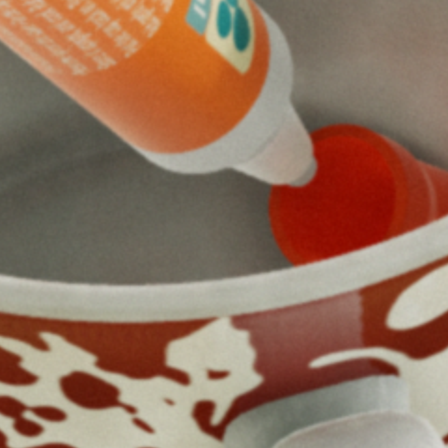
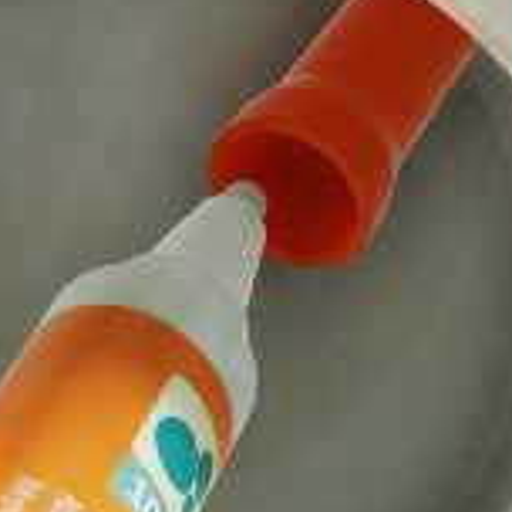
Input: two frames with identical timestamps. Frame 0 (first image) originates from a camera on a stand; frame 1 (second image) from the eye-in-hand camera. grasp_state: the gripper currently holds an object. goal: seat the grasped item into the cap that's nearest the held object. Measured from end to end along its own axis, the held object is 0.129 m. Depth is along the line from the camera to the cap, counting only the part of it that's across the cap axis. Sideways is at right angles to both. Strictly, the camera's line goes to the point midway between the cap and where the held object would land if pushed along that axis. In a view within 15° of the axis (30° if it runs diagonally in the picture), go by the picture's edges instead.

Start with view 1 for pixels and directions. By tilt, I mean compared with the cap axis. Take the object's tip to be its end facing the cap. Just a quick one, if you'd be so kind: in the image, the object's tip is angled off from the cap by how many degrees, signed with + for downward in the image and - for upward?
+11°

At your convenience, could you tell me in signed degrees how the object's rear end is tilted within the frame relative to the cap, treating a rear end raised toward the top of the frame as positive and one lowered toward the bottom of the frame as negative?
+11°

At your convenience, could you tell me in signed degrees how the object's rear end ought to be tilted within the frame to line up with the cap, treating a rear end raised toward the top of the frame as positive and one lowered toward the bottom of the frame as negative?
-11°

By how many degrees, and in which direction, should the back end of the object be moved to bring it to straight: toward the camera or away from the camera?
6°, away from the camera

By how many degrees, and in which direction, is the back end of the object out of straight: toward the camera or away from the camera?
6°, toward the camera

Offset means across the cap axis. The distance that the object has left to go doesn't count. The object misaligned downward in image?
No

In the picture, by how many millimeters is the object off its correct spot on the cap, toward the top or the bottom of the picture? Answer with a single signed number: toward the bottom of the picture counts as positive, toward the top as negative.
-1.9 mm

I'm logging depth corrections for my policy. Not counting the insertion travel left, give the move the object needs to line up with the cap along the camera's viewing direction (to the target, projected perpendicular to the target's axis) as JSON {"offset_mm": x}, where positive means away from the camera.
{"offset_mm": -2.2}

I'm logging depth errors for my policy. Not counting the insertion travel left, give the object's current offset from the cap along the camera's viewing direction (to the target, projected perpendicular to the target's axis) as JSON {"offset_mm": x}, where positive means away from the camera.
{"offset_mm": 2.2}
